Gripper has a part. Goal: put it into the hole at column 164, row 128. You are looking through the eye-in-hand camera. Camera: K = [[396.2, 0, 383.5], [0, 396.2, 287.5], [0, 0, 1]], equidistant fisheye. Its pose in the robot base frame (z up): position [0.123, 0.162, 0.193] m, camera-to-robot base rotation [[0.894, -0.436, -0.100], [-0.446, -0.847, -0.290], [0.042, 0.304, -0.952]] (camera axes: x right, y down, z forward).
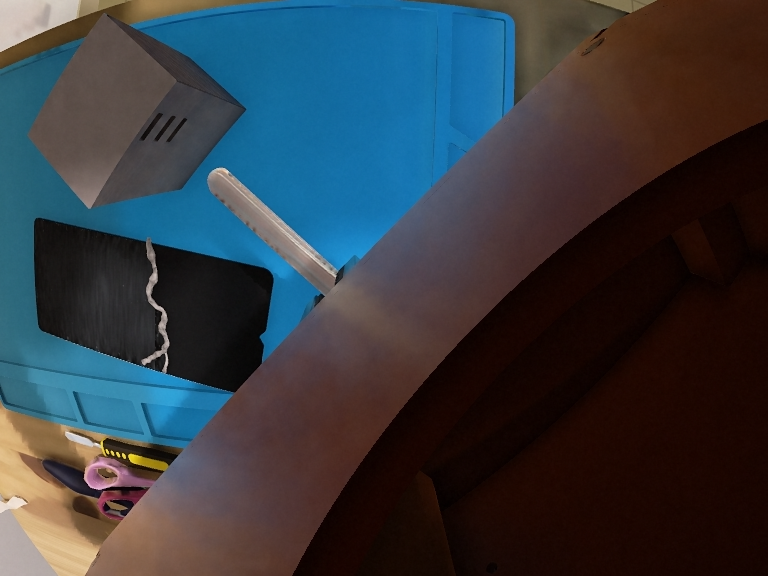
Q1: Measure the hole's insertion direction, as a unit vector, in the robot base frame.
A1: [-0.32, 0.95, 0.00]
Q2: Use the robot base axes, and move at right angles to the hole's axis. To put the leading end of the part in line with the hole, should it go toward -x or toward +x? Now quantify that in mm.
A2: 1.6 mm +x
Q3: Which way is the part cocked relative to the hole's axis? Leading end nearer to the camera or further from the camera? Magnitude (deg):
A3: 0.1° further
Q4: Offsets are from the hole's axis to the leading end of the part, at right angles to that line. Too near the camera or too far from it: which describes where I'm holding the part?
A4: Too far from it.
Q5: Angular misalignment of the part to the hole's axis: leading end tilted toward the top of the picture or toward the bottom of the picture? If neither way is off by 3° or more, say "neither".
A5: neither
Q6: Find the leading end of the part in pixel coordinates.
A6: (211,172)
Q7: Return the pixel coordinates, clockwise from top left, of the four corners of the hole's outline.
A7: (171,115), (176,116), (157,141), (152,141)
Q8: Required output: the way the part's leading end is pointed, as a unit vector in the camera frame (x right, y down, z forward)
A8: [-0.71, -0.66, -0.24]
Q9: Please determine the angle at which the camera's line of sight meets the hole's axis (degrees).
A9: 65.2
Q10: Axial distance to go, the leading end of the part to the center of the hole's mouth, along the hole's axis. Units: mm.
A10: 22.6 mm
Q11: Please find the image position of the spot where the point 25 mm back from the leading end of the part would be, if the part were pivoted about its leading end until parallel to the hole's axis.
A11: (259,218)
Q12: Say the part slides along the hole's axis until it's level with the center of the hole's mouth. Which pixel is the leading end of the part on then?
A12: (171,133)
